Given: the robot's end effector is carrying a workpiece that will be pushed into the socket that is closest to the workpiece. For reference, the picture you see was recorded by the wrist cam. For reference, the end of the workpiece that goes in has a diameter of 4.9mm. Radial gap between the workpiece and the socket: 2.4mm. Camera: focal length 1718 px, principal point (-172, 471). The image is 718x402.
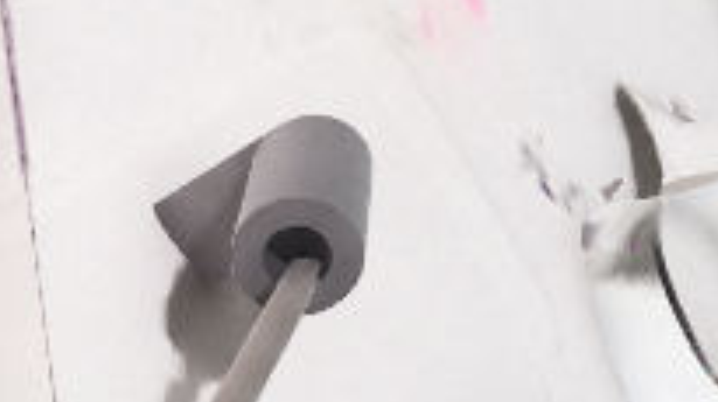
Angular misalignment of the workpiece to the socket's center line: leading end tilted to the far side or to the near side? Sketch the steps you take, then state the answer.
Leading end at (311, 260)
30 mm back along its center line: (259, 356)
If it were straight, that would be at (297, 354)
The difference has a component of 8.8 px to the far side
At about 7.19 px/mm, that's 8.8 / 7.19 = 1.2 mm
Its back end leans asin(1.2 / 30) = 2° that way, so its leading end points to the near side
Answer: Near side
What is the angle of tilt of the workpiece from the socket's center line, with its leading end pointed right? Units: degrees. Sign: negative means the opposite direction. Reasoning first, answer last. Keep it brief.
Leading end at (311, 260)
30 mm back along its center line: (259, 356)
If it were straight, that would be at (297, 354)
The difference has a component of 37.0 px left
At about 8.22 px/mm, that's 37.0 / 8.22 = 4.5 mm
Its back end leans asin(4.5 / 30) = 9° that way, so its leading end points right
Answer: 9
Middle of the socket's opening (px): (296, 257)
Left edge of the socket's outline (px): (261, 253)
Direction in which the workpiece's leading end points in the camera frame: [0.43, -0.50, 0.75]
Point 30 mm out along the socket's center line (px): (280, 349)
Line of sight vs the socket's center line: 23 degrees
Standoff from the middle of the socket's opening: 3.0 mm
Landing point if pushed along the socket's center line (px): (313, 252)
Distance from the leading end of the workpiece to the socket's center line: 2.4 mm
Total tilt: 9 degrees
